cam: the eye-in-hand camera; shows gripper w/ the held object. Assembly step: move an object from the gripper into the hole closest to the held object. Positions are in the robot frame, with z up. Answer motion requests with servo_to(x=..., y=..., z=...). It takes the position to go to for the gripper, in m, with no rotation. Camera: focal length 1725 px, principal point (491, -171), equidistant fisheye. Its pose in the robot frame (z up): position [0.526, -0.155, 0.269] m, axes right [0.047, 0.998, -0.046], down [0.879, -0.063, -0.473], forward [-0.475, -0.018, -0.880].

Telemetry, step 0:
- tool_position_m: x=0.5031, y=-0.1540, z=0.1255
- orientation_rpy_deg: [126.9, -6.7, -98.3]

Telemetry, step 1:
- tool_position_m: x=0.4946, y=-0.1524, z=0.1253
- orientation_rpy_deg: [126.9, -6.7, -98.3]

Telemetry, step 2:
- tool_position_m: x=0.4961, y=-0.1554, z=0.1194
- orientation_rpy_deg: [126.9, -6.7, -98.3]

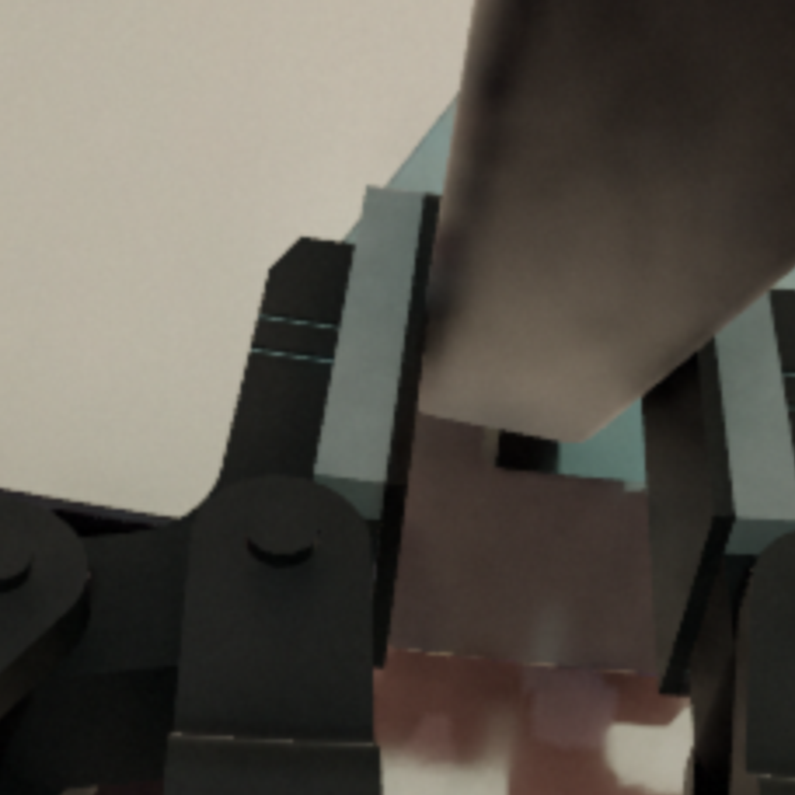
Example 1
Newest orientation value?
[126.9, -6.7, -98.3]
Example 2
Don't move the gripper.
servo_to(x=0.4961, y=-0.1554, z=0.1194)
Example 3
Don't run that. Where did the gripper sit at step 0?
x=0.5031, y=-0.1540, z=0.1255
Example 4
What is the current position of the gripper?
x=0.4961, y=-0.1554, z=0.1194
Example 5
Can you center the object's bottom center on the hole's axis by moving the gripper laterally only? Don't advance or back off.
servo_to(x=0.4970, y=-0.1465, z=0.1194)
